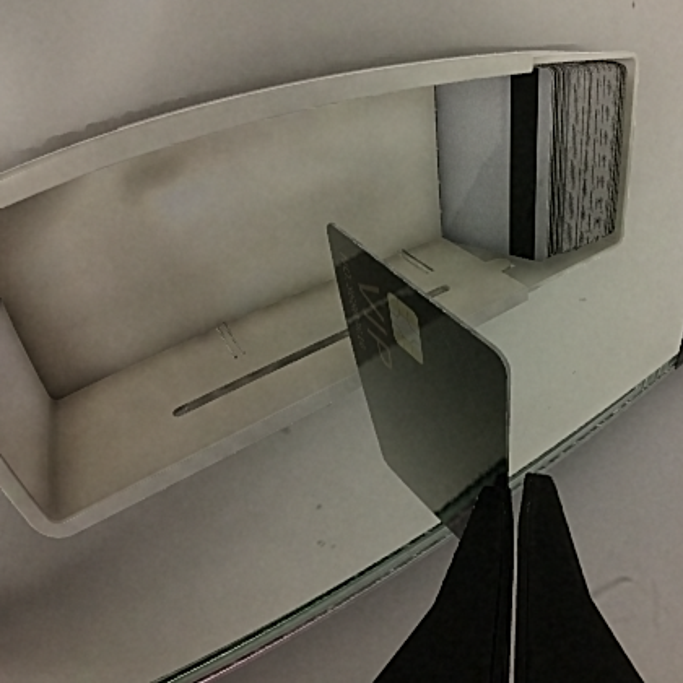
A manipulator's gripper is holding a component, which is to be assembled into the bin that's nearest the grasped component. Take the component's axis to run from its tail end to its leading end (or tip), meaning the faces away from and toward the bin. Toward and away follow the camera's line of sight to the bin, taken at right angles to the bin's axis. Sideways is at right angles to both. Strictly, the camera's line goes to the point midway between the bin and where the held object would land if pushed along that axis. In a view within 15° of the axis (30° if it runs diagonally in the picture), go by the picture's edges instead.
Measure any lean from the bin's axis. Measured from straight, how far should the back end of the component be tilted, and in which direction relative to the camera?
5°, toward the camera
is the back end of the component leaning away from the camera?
yes
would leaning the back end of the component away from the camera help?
no
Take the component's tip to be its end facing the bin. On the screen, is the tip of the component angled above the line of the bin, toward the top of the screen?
Yes
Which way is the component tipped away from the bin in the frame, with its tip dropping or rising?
rising
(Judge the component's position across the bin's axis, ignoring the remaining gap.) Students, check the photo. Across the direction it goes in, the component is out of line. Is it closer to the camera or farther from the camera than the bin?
Closer
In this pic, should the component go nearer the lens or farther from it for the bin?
Farther
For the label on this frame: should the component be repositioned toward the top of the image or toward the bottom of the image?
Top
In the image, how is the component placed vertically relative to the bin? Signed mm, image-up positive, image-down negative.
-33.6 mm
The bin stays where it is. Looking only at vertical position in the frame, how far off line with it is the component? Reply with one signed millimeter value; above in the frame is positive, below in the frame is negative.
-33.6 mm
